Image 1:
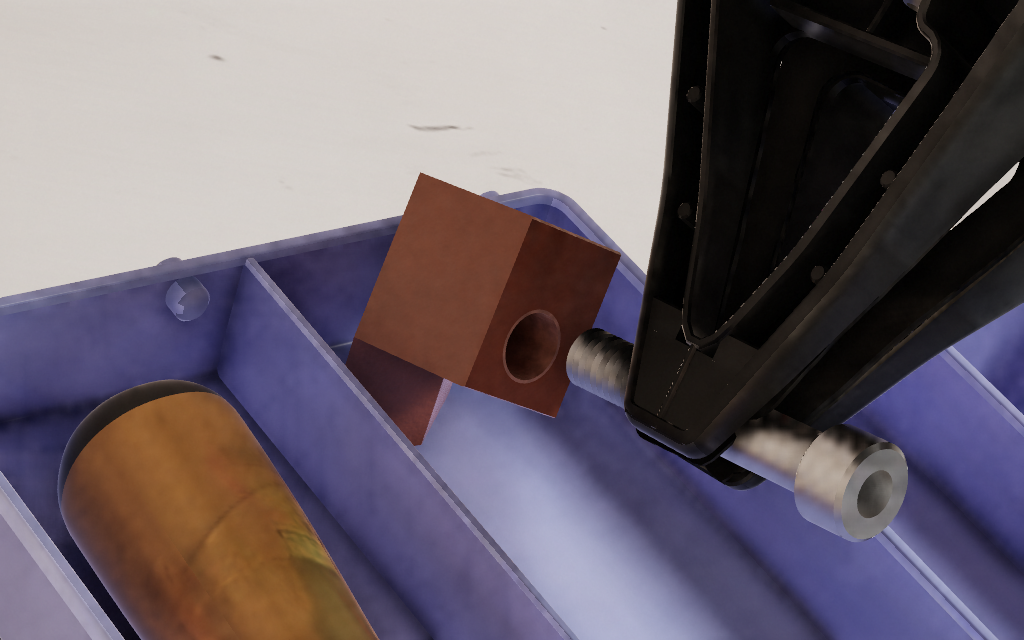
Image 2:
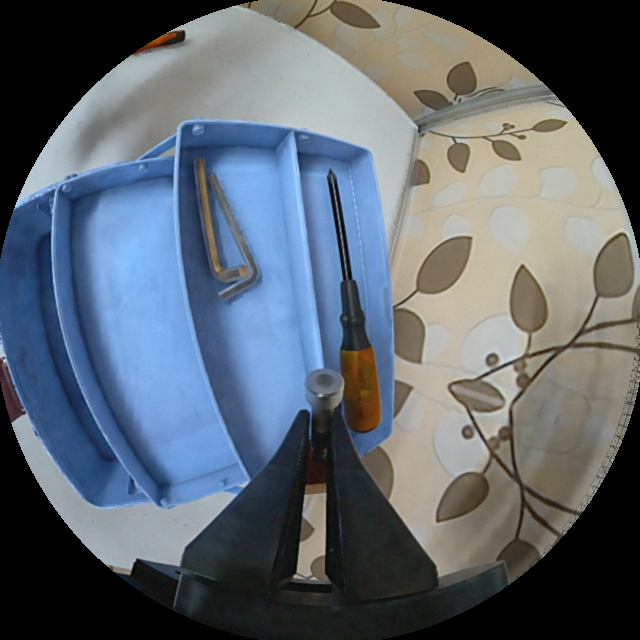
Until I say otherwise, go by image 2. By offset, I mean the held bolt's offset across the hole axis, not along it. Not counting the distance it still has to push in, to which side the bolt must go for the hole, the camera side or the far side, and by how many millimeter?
To the far side, 1.9 mm.
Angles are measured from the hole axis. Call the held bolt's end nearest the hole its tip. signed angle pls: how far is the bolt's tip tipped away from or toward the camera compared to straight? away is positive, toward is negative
-1.7°
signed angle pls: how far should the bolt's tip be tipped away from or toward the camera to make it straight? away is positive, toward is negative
+1.7°
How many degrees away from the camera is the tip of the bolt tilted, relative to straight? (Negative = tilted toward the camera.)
-1.7°
